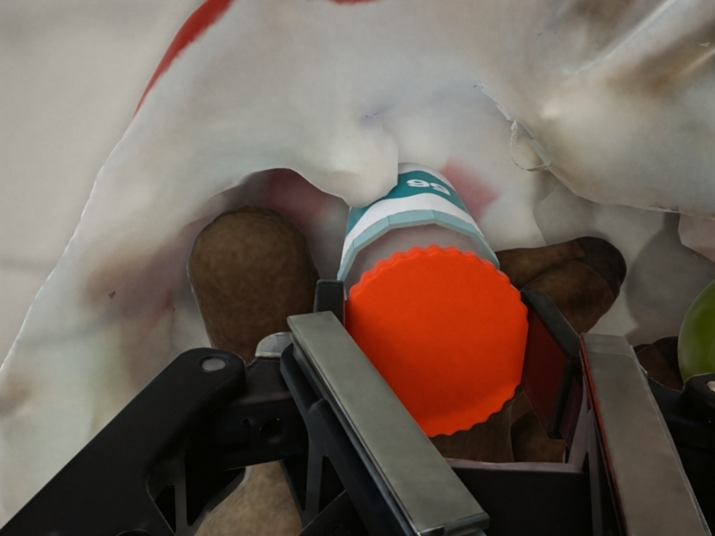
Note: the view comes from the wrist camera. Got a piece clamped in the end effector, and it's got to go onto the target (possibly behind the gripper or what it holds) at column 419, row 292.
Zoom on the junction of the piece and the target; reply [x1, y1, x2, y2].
[170, 150, 530, 510]
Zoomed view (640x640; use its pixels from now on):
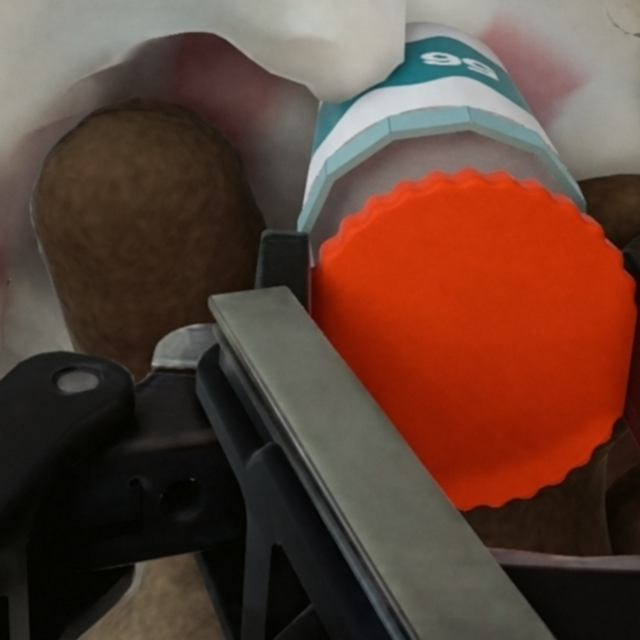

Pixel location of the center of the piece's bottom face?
x=462, y=333

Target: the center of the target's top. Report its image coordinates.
x=443, y=253

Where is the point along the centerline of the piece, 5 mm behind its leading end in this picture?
x=468, y=344

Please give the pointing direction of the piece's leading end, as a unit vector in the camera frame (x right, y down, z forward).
[-0.04, -0.23, 0.97]

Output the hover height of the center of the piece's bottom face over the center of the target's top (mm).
9.6

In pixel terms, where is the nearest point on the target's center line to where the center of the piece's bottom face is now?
x=450, y=288

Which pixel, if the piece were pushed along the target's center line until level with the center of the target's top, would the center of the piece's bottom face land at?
x=455, y=297

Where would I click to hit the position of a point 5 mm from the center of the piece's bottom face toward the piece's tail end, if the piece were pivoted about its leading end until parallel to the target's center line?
x=466, y=353

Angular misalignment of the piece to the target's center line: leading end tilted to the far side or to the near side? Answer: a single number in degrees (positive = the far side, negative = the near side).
+16

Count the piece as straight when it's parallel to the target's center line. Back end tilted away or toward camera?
toward

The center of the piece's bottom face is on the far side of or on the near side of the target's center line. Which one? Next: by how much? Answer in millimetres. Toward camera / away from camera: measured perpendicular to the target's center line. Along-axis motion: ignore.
8.6 mm to the far side

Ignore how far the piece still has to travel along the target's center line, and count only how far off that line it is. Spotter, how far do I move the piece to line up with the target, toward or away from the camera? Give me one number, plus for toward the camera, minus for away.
+8.6 mm
